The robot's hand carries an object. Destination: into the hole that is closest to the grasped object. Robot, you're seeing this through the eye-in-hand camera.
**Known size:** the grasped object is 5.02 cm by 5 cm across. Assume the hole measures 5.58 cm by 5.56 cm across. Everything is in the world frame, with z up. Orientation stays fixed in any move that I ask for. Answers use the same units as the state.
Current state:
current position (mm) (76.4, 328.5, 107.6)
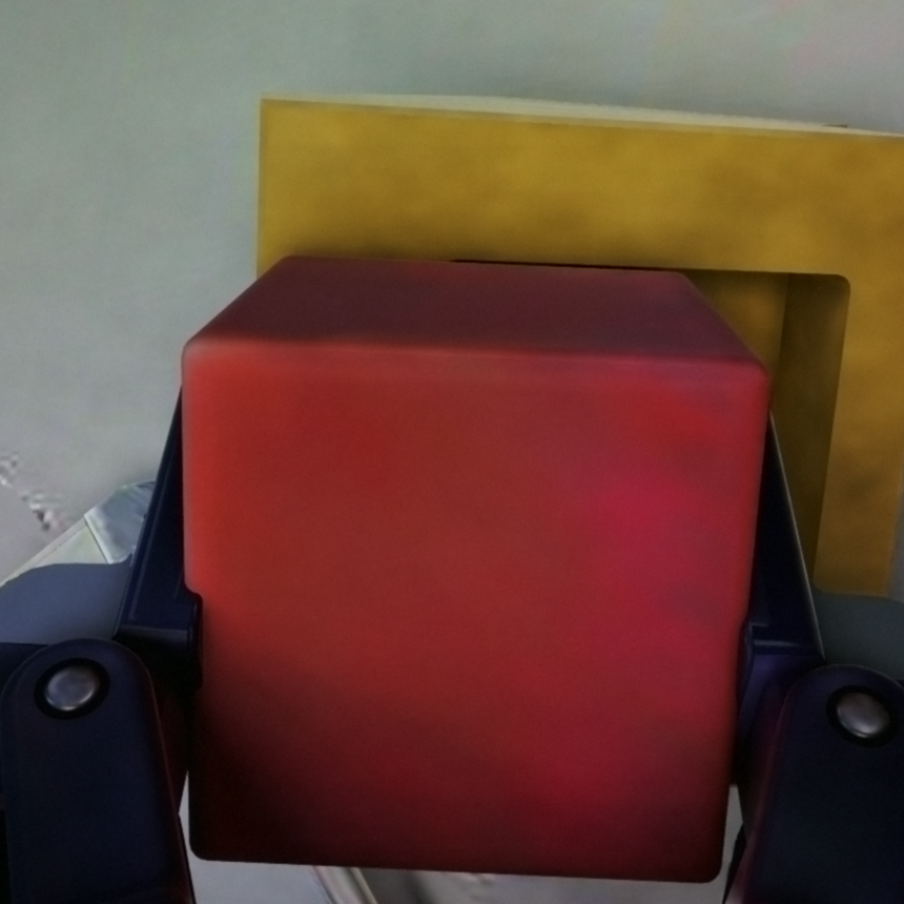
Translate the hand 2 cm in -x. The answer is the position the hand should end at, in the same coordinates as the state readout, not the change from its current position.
(56.4, 328.5, 107.6)
